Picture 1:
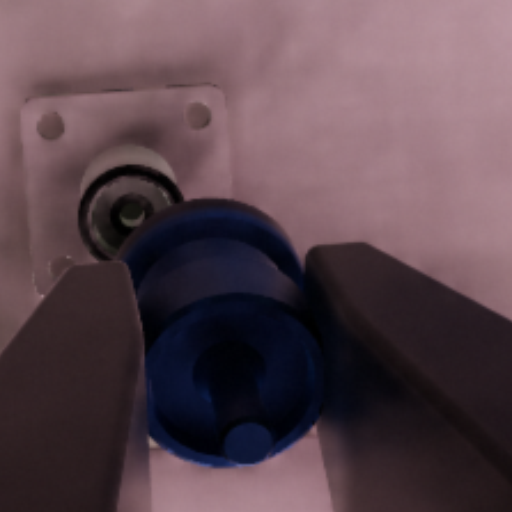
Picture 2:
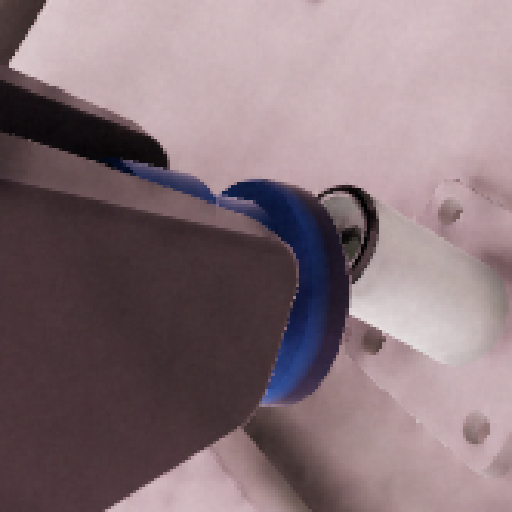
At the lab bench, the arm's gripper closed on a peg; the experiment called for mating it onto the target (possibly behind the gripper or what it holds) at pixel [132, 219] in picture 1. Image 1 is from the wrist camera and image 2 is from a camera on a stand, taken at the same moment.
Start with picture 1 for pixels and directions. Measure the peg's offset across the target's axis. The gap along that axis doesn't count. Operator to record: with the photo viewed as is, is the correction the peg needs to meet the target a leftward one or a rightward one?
Leftward
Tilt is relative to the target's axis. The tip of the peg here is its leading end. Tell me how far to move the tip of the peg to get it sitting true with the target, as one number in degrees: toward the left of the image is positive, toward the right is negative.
-3°
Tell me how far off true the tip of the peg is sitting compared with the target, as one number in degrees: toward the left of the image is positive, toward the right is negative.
3°
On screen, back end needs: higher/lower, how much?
Higher, 15°
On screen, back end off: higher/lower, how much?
Lower, 15°
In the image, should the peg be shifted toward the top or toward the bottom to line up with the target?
Toward the top
